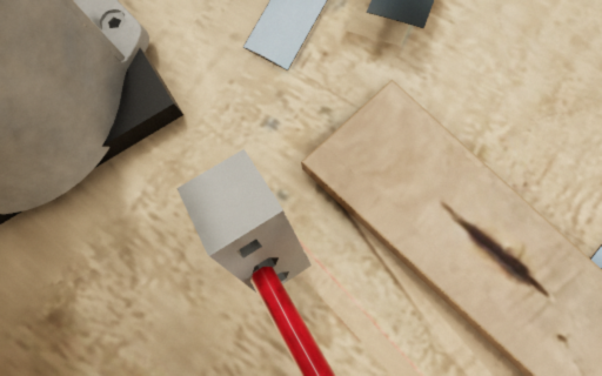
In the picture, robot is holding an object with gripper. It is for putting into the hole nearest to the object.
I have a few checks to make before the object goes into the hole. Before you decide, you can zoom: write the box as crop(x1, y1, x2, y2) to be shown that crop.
crop(200, 220, 340, 360)
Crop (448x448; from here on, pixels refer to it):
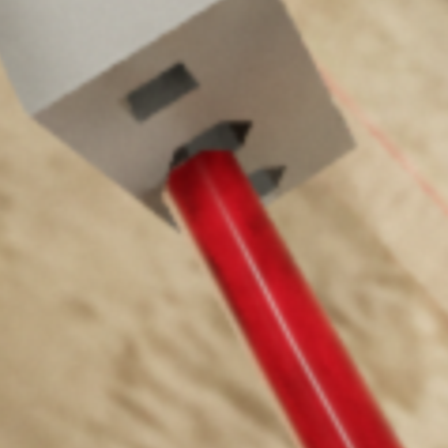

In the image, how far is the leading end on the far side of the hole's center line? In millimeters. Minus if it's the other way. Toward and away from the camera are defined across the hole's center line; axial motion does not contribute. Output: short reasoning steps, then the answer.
Leading end at [193, 166], hole at [210, 148]
Gap along the axis ≈ 0.4 mm
Pushed straight in, it lands at [192, 164]
Its miss has a component of 4.8 px to the far side
Scale that way ≈ 3.13 px/mm
Offset = 4.8 / 3.13 = 1.5 mm
So: 1.5
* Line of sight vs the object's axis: 69°
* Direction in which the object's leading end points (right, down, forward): [-0.51, -0.71, 0.48]
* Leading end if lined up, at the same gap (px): [211, 150]
